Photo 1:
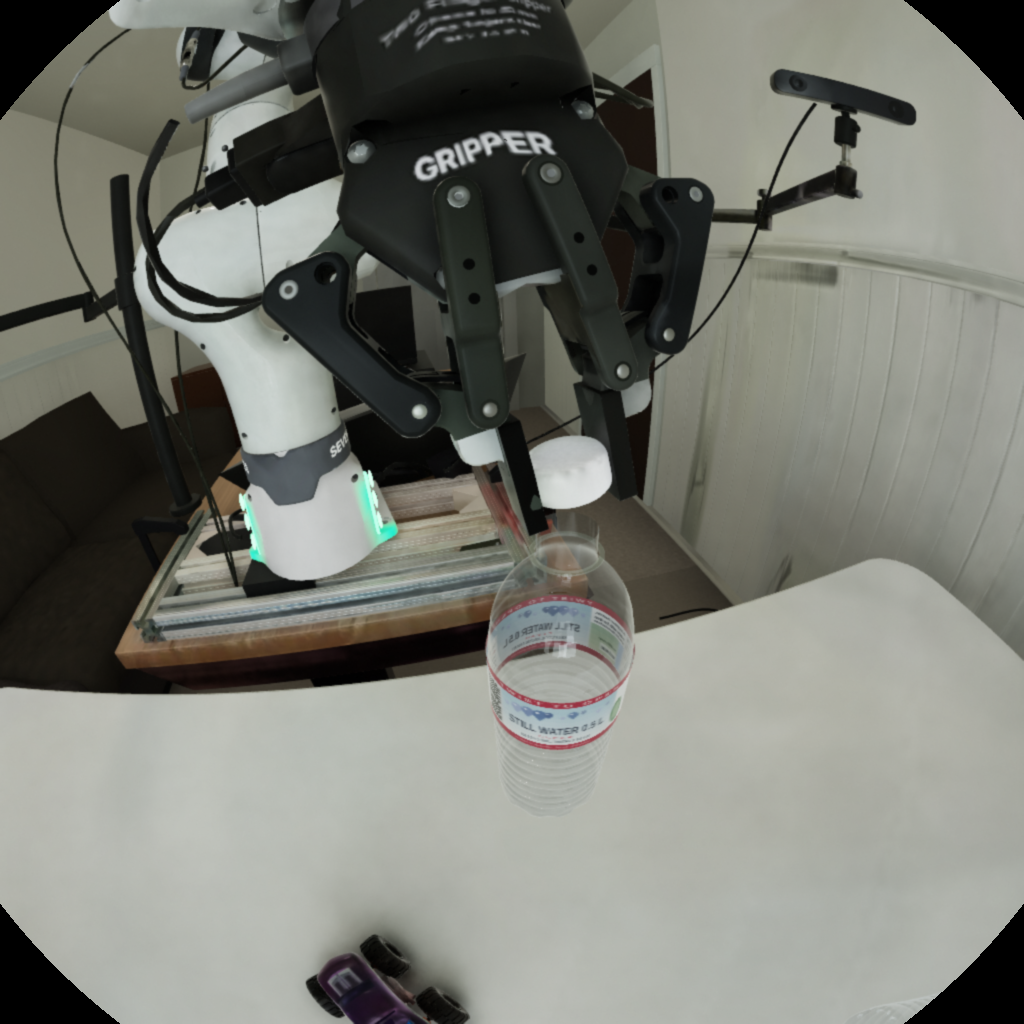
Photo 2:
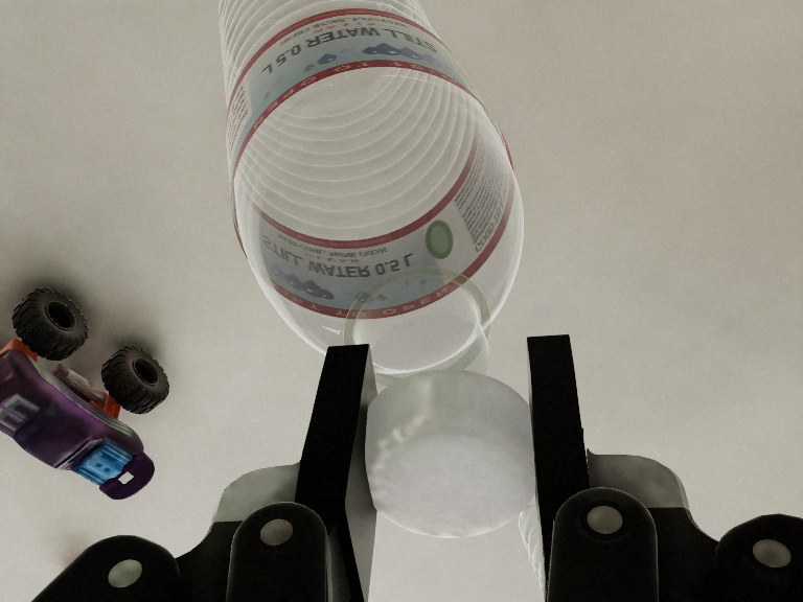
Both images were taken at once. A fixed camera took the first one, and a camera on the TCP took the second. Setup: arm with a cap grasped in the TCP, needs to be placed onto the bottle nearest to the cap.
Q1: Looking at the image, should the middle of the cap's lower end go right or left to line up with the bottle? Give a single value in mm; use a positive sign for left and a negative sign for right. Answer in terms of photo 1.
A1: 0.3

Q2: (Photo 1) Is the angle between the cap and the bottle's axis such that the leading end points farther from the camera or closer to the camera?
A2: farther

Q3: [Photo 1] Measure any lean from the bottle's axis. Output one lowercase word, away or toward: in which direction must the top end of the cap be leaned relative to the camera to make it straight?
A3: away

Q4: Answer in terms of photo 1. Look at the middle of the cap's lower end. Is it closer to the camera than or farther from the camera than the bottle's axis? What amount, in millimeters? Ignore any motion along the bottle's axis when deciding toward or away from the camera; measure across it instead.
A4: closer, 0.4 mm
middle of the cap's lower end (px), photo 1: (569, 484)
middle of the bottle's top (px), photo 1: (567, 527)
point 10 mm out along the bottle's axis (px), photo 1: (568, 502)
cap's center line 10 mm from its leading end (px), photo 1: (564, 458)
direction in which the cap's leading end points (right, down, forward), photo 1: [0.24, 0.80, 0.55]
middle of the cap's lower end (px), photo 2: (449, 431)
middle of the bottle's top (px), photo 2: (428, 364)
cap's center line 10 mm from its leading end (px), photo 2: (448, 478)
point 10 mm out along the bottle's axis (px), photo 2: (439, 401)
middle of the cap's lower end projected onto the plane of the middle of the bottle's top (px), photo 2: (429, 366)
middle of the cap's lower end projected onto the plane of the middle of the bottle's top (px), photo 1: (568, 528)

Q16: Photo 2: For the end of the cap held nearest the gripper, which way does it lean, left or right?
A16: left

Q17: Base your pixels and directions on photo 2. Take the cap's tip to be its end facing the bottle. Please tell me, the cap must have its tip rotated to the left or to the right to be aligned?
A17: To the left.
